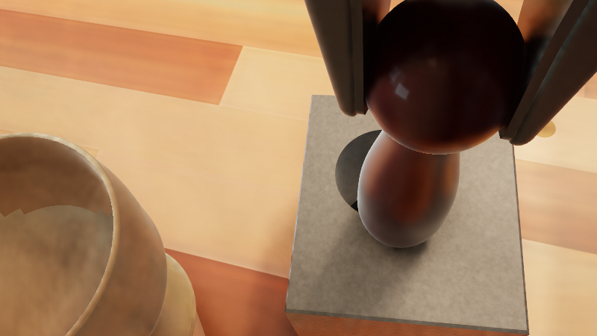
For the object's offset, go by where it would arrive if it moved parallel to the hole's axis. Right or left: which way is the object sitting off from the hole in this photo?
right
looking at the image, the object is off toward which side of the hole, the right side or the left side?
the right side
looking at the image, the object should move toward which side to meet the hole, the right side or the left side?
the left side
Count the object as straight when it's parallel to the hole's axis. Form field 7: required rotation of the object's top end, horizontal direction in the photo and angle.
Left, 1.9°
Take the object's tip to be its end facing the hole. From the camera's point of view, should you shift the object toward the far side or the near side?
The far side
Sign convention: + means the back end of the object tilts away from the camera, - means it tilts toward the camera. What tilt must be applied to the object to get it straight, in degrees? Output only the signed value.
+8.6
